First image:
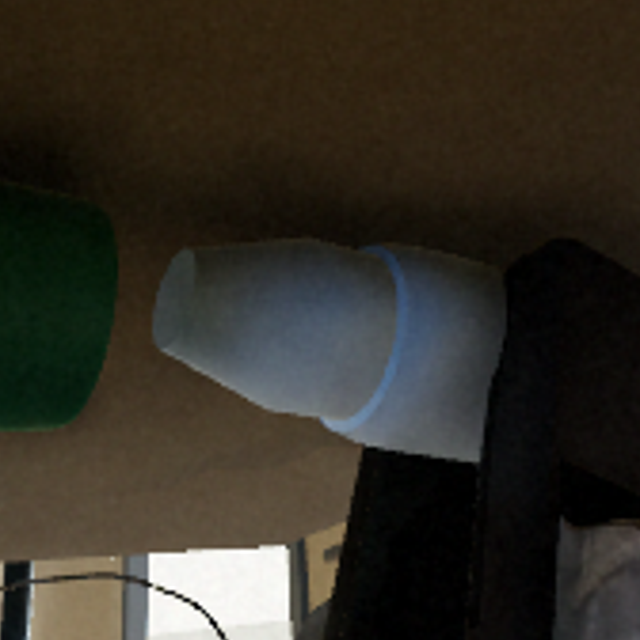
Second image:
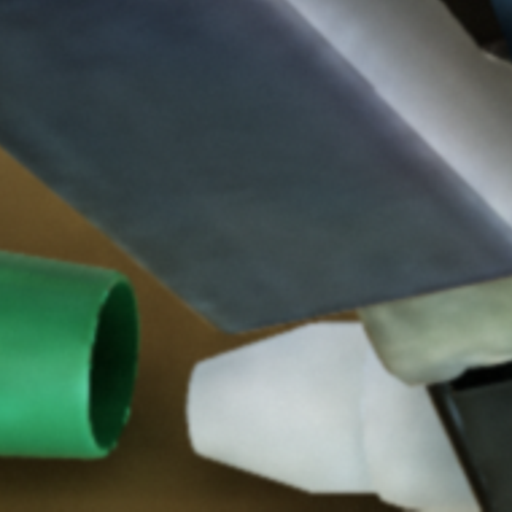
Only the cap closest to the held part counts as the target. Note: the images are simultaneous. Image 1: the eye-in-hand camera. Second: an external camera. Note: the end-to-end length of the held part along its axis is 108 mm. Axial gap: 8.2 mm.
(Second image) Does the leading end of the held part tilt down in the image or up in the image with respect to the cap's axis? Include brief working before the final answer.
Leading end at [202, 408]
10 mm back along its center line: [314, 407]
If it were straight, that would be at [315, 419]
The difference has a component of 12.2 px up in the image
At about 11.77 px/mm, that's 12.2 / 11.77 = 1.0 mm
Its tail end leans asin(1.0 / 10) = 6° that way, so its leading end points down in the image
Answer: Down
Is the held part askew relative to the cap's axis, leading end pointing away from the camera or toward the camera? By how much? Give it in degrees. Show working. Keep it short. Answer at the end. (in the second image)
Leading end at [202, 408]
10 mm back along its center line: [314, 407]
If it were straight, that would be at [315, 419]
The difference has a component of 1.6 px toward the camera
At about 2.58 px/mm, that's 1.6 / 2.58 = 0.6 mm
Its tail end leans asin(0.6 / 10) = 3° that way, so its leading end points away from the camera
Answer: Away, 3°
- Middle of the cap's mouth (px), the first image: [75, 312]
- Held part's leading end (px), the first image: [173, 298]
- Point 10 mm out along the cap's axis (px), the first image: [204, 322]
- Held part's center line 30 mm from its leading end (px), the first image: [478, 361]
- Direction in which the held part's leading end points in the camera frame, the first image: [-0.80, -0.30, -0.53]
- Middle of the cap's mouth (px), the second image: [113, 365]
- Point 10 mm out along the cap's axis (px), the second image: [225, 376]
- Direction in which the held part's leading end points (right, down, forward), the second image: [-0.98, 0.03, 0.20]
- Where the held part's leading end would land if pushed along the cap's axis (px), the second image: [109, 398]
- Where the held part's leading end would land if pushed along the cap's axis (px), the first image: [68, 288]
